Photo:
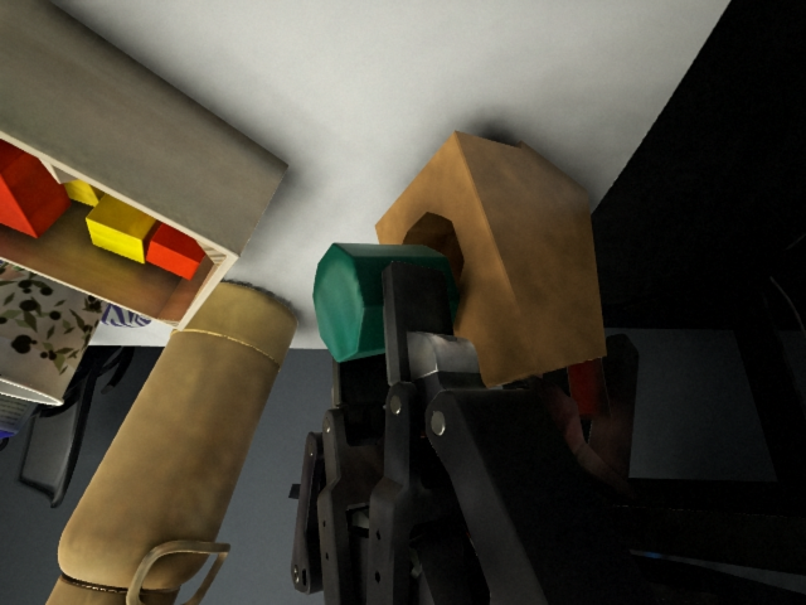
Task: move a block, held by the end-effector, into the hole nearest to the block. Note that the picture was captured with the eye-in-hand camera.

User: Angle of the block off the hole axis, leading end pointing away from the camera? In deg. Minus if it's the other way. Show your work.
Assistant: If it were straight, the block would be seen about 52° from end-on
It's seen about 52° from end-on
Its rear end leans 52 - 52 = 0°
Answer: 0
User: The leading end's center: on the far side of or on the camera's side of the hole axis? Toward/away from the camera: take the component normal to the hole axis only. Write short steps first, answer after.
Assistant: Leading end at x=426, y=296, hole at x=427, y=263
Gap along the axis ≈ 3.3 mm
Pushed straight in, it lands at x=432, y=296
Its miss has a component of 4.5 px towards the camera
Scale that way ≈ 1.51 px/mm
Offset = 4.5 / 1.51 = 3.0 mm
Answer: Camera's side
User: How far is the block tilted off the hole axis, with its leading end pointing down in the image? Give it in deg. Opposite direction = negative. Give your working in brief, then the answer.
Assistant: Leading end at x=426, y=296
30 mm back along its center line: x=360, y=301
If it were straight, that would be at x=360, y=300
The difference has a component of 1.1 px down in the image
At about 2.77 px/mm, that's 1.1 / 2.77 = 0.4 mm
Its rear end leans asin(0.4 / 30) = 1° that way, so its leading end points up in the image
Answer: -1
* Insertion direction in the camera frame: [0.83, -0.05, 0.56]
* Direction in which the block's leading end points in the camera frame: [0.82, -0.06, 0.57]
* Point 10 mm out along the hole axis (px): x=407, y=263
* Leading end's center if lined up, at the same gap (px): x=421, y=263
